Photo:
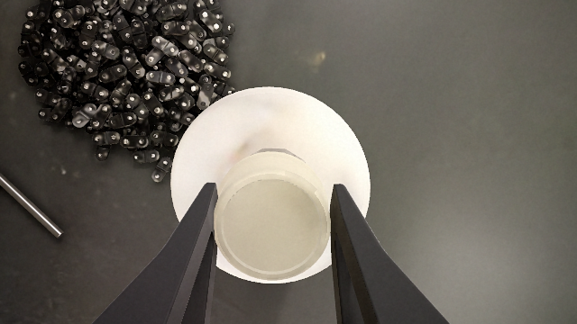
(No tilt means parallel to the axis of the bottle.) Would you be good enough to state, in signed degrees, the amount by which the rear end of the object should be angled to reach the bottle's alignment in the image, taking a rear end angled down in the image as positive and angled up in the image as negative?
-11°
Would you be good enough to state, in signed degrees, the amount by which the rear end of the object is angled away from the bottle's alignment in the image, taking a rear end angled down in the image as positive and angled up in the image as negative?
+11°
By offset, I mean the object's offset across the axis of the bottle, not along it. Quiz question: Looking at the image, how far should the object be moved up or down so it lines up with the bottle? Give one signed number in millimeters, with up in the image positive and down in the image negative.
+5.1 mm
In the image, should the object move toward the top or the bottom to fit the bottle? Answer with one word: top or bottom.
top
